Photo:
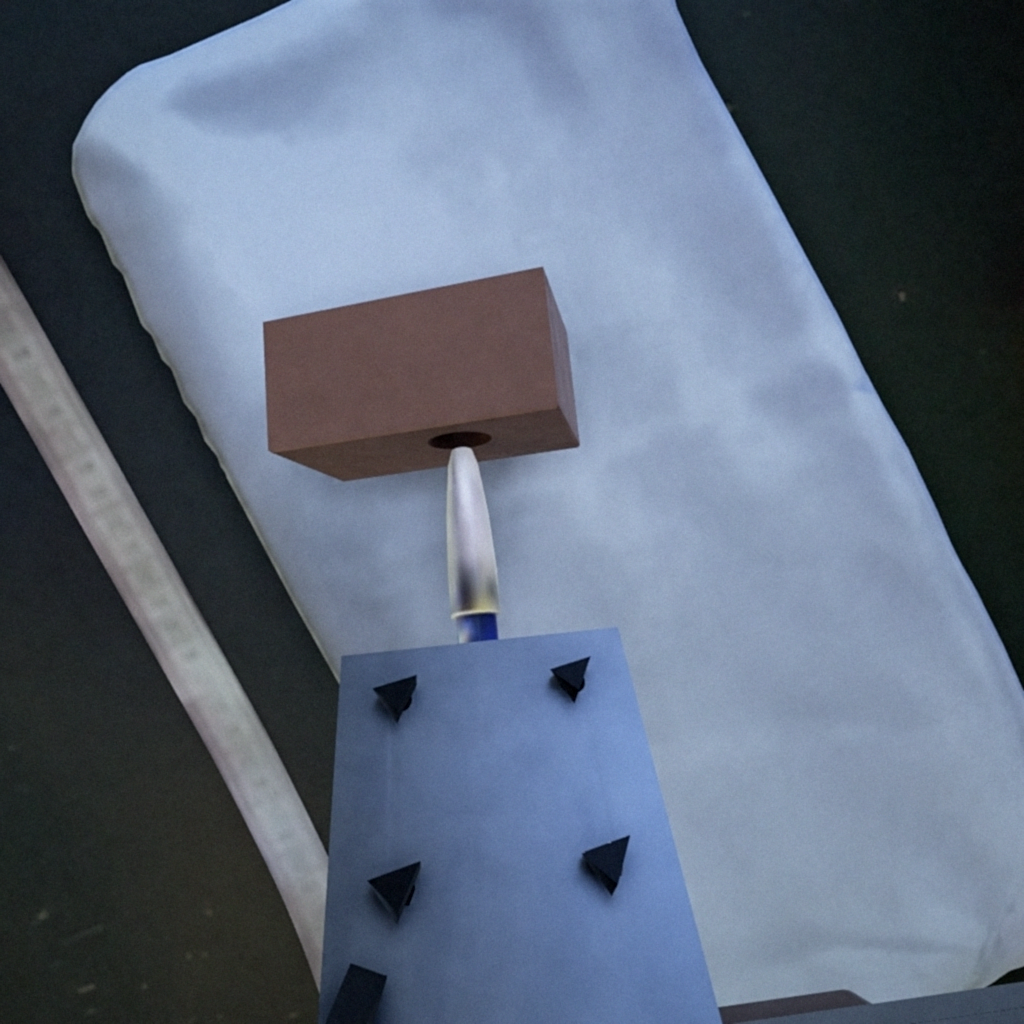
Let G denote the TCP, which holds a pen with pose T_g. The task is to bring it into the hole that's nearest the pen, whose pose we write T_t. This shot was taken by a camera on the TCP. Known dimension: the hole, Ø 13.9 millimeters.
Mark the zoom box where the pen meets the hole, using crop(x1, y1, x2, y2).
crop(340, 370, 580, 610)
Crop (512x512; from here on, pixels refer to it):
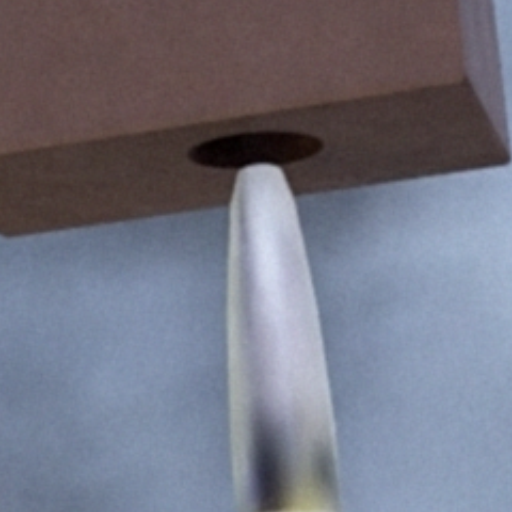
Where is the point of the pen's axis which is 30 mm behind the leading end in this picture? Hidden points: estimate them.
(285, 461)
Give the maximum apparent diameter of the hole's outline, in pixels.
137 px
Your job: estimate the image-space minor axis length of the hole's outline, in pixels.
36 px
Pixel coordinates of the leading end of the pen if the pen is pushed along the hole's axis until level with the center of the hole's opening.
(257, 146)
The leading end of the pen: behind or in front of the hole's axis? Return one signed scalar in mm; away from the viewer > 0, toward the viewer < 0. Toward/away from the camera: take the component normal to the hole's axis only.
-2
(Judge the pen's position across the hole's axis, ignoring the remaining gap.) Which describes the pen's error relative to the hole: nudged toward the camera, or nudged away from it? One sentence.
It's nudged toward the camera.
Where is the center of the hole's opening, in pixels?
(255, 150)
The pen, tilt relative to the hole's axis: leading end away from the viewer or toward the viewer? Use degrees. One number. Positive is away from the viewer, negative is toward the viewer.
8
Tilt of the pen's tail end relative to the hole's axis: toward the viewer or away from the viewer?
Toward
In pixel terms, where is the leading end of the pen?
(259, 168)
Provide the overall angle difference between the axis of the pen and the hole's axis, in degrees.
8°
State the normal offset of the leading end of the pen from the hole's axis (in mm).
2 mm
